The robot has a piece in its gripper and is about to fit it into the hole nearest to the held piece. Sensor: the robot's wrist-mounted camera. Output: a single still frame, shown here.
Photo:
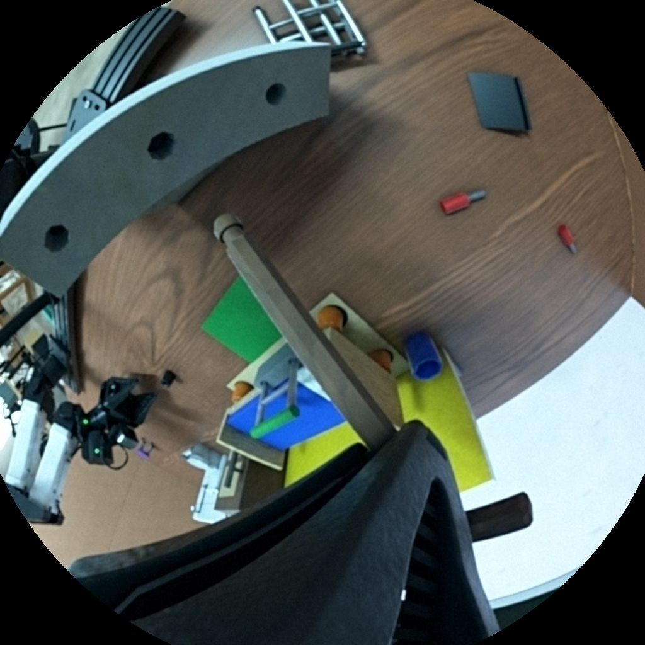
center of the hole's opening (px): [162, 146]
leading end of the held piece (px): [223, 221]
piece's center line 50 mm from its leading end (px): [324, 363]
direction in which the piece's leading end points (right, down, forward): [-0.60, -0.79, 0.14]
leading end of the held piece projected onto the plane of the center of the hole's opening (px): [162, 159]
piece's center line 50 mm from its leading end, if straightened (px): [344, 345]
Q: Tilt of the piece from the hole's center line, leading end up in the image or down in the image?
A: up
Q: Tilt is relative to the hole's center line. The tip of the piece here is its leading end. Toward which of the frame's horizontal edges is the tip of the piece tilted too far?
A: Toward the top edge
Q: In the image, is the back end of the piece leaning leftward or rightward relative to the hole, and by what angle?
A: Leftward, 6°
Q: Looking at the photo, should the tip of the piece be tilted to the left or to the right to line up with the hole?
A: To the left.
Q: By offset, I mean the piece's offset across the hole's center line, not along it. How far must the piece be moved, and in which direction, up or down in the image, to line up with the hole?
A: 6.3 mm up
